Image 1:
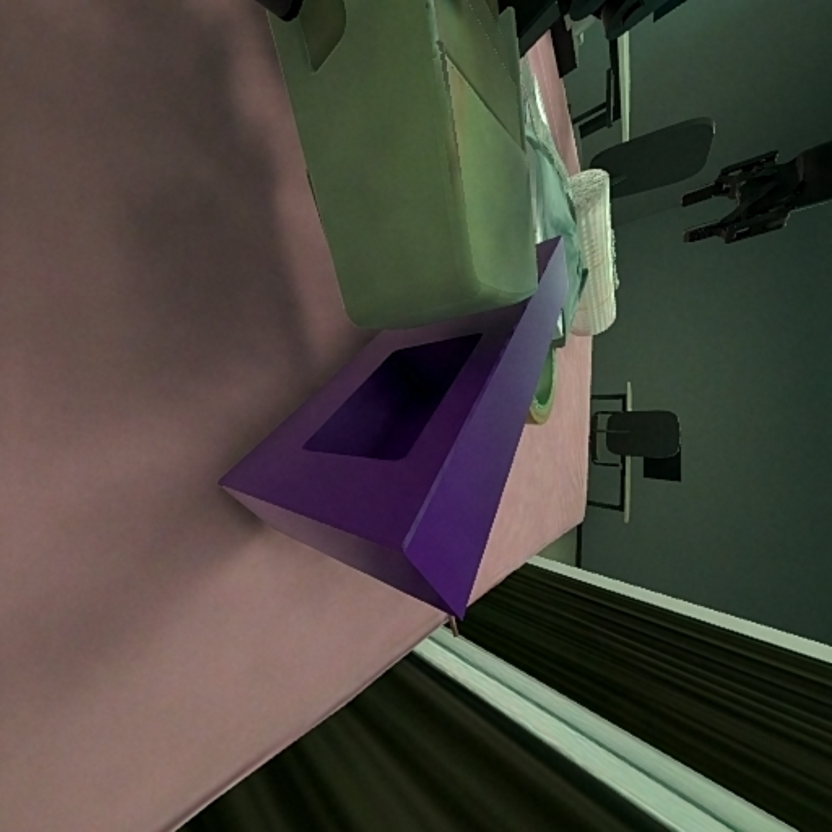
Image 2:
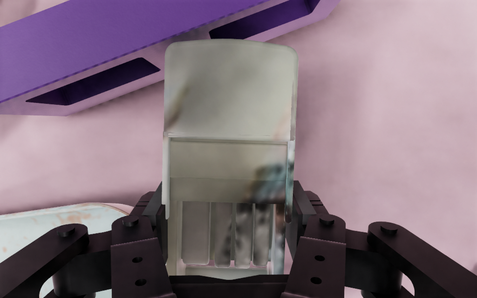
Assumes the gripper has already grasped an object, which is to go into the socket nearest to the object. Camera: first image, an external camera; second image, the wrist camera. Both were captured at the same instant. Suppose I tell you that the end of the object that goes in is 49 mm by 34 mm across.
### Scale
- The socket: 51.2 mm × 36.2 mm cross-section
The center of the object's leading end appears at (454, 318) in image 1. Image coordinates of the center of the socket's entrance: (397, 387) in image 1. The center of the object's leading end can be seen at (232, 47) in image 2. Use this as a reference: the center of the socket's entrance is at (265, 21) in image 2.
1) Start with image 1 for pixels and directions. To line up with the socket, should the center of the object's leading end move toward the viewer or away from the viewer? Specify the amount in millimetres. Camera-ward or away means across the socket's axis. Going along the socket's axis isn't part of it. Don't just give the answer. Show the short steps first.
Image 1: leading end at (454, 318), socket at (397, 387)
Image 2: leading end at (232, 47), socket at (265, 21)
Let g be the gap along the axis, d the offset away from image 1's camera, and s the offset to the right in image 1
s ≈ 22.4 mm
In image 1 it looks 9.1 mm out along the axis: 0.91 g + 0.41 d - 0.06 s = 9.1
In image 2 it looks -15.9 mm across the axis (right is positive): -0.89 d - 0.46 s = -15.9
Solving: g = 8.6 mm, d = 6.3 mm
Answer: Toward, 6.3 mm
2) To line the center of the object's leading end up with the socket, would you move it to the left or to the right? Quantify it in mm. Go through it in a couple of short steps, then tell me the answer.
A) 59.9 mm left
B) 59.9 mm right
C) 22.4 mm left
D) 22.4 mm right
Leading end at (454, 318), socket at (397, 387)
Gap along the axis ≈ 8.7 mm
Pushed straight in, it lands at (464, 345)
Its miss has a component of 78.6 px to the right
Scale that way ≈ 3.51 px/mm
Offset = 78.6 / 3.51 = 22.4 mm
Answer: C
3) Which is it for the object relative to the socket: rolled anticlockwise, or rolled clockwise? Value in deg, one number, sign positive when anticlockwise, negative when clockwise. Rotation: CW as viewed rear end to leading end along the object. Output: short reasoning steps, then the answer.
Across its leading end, its midline runs from (407, 329) to (516, 303)
Matched to the socket, that would run from (407, 329) to (516, 303)
So it's rolled about 0°
Answer: 0
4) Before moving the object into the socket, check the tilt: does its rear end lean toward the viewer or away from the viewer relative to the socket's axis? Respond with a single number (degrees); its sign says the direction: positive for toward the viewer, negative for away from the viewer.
-18
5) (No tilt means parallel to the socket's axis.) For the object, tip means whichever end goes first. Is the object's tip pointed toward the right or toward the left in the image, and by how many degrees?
Toward the left, 14°
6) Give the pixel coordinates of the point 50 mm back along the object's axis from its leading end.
(419, 92)
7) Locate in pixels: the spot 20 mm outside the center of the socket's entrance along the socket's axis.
(361, 321)
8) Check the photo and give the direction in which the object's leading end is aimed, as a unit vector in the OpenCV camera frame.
[0.20, 0.95, 0.26]
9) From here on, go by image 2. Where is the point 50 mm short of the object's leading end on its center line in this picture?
(229, 169)
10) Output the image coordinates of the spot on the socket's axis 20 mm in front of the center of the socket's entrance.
(280, 64)
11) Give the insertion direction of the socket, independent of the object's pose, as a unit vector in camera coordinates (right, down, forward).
[-0.35, -0.93, -0.07]
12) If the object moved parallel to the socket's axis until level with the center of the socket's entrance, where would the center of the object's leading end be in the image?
(225, 27)
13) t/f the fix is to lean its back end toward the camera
false
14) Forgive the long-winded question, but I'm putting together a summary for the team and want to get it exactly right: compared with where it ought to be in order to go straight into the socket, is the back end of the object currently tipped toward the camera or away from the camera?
Toward
